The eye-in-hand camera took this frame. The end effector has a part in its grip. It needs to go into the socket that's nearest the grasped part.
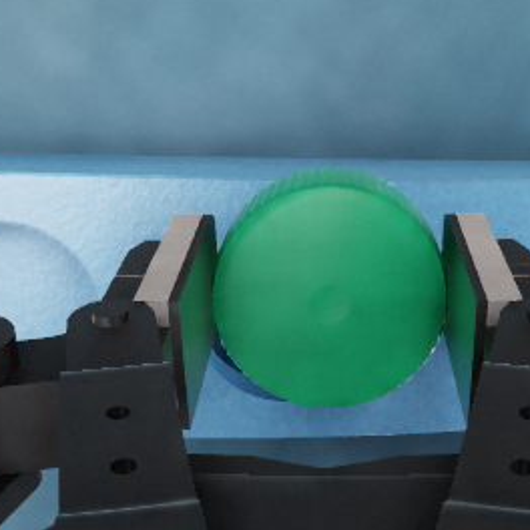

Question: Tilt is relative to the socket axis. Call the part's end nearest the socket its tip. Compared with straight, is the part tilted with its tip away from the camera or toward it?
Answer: It's tilted with its tip away from the camera.
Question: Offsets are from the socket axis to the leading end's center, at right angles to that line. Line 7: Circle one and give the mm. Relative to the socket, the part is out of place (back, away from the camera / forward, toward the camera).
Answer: Forward, toward the camera, 17.0 mm
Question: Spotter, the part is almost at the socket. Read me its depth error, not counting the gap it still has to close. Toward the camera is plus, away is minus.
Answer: +17.0 mm
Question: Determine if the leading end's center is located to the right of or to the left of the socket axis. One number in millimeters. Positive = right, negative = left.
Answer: 10.7
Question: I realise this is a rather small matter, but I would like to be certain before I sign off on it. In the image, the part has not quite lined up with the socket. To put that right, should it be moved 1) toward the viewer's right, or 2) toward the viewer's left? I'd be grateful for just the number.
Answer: 2
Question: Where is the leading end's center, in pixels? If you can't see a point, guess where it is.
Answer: (329, 275)
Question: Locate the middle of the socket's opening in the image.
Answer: (289, 317)
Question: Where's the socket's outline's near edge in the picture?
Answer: (259, 232)
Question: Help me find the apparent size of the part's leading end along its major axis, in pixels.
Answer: 221 px
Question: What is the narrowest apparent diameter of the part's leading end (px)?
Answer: 210 px
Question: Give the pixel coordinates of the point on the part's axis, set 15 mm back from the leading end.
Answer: (329, 299)
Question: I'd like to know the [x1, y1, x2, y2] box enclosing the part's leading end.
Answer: [219, 166, 440, 378]
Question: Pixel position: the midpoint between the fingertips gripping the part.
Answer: (329, 276)
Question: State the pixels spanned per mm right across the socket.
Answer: 4.4
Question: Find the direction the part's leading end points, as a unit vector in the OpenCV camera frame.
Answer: [0.01, -0.09, 1.00]
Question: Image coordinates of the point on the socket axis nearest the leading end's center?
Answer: (303, 371)
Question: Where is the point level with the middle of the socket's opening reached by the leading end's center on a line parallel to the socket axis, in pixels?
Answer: (311, 235)
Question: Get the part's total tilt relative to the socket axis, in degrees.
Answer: 8°
